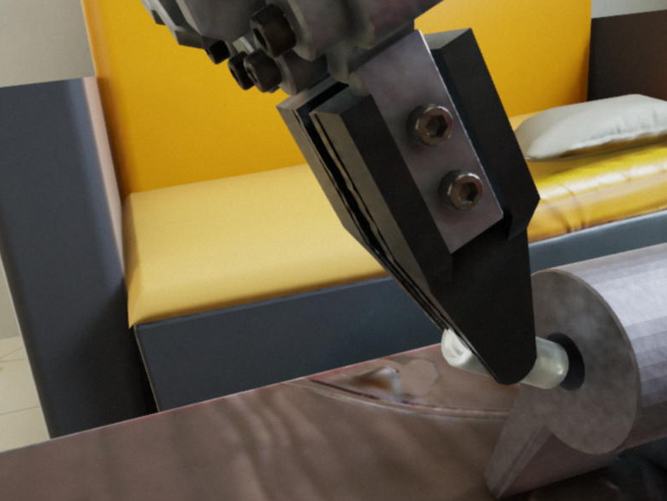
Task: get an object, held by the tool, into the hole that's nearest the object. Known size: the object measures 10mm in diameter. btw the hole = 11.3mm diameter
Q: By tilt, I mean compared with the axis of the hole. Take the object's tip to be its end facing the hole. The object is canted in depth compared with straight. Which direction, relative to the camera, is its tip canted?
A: Away from the camera
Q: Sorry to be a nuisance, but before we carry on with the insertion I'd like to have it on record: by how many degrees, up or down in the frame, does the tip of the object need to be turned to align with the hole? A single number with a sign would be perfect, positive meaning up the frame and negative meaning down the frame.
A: +23°
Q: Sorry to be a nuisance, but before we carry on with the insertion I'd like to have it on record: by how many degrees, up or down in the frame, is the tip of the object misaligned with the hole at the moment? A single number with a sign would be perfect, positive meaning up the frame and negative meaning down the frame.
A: -23°
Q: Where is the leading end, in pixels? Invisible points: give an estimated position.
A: (552, 366)
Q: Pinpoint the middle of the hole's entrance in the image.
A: (563, 361)
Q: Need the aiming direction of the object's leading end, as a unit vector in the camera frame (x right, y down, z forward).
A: [0.90, 0.27, 0.33]
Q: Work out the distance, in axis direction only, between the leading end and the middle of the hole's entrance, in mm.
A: 2.9
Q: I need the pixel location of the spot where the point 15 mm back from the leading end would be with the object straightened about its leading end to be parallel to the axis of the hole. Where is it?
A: (482, 384)
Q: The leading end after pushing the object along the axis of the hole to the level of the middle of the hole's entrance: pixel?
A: (565, 363)
